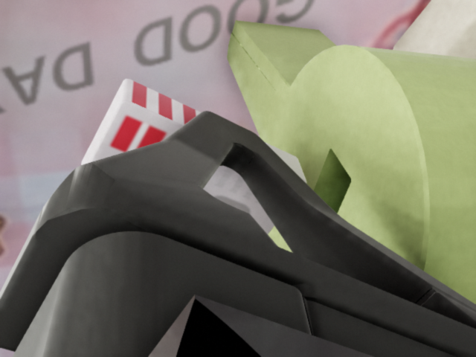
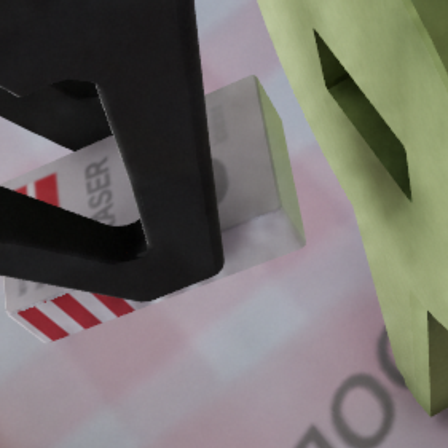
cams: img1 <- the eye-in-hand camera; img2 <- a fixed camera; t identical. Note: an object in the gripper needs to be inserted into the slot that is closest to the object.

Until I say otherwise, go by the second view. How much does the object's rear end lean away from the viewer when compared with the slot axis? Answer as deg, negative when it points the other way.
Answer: 20

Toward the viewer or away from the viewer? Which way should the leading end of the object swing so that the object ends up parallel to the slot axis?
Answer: Away

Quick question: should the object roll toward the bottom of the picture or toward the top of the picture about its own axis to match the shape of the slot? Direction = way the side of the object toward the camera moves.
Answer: Down

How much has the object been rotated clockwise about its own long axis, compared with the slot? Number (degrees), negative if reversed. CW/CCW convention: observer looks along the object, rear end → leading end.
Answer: -2

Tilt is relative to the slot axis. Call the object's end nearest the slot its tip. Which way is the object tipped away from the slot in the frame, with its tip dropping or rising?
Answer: dropping

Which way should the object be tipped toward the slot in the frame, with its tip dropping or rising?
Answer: rising

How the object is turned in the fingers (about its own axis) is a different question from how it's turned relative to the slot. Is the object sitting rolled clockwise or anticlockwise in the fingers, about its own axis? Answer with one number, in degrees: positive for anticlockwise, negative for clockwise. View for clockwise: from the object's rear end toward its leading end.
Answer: 1

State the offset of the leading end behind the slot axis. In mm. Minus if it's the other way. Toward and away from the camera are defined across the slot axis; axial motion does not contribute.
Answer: -0.6

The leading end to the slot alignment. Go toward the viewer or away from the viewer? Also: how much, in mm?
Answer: 0.6 mm away

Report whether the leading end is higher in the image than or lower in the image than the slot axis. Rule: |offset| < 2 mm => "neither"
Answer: neither
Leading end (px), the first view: [275, 207]
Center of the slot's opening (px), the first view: [323, 205]
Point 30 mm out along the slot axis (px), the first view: [211, 205]
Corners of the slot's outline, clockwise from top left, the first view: [330, 147], [351, 180], [316, 260], [299, 226]
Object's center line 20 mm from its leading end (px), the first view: [204, 177]
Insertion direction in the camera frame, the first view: [0.94, 0.01, 0.34]
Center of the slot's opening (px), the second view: [362, 115]
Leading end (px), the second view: [281, 159]
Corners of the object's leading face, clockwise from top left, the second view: [255, 70], [281, 116], [308, 248], [282, 207]
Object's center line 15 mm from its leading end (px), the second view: [191, 196]
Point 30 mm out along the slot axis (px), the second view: [188, 218]
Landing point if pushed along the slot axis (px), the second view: [362, 112]
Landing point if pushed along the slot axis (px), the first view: [324, 207]
